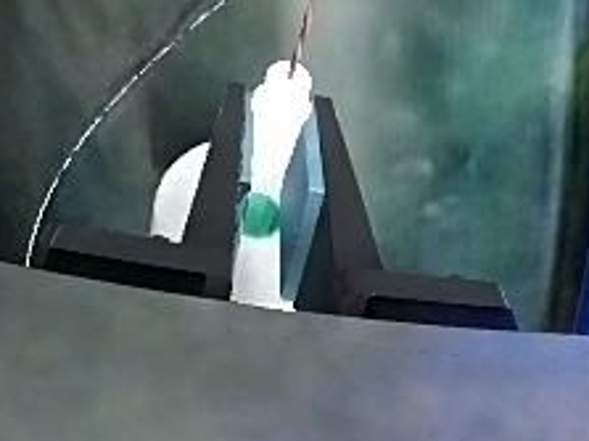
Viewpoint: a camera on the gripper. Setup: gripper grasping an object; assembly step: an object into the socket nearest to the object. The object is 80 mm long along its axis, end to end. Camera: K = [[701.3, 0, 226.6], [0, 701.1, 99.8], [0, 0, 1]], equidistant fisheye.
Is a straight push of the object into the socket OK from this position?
Not yet. Tilt the object's tail end 9° farther from the camera, pivoting on its leading end. Move the object 2.7 mm right and 1.7 mm farther from the camera. Then push it straight in.
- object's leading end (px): (264, 158)
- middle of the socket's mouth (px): (256, 215)
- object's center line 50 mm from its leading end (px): (302, 32)
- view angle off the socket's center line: 35°
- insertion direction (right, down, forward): [-0.15, 0.67, 0.73]
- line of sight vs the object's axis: 30°
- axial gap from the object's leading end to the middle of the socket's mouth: 26.9 mm
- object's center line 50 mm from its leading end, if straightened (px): (313, 5)
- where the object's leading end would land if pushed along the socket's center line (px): (246, 216)
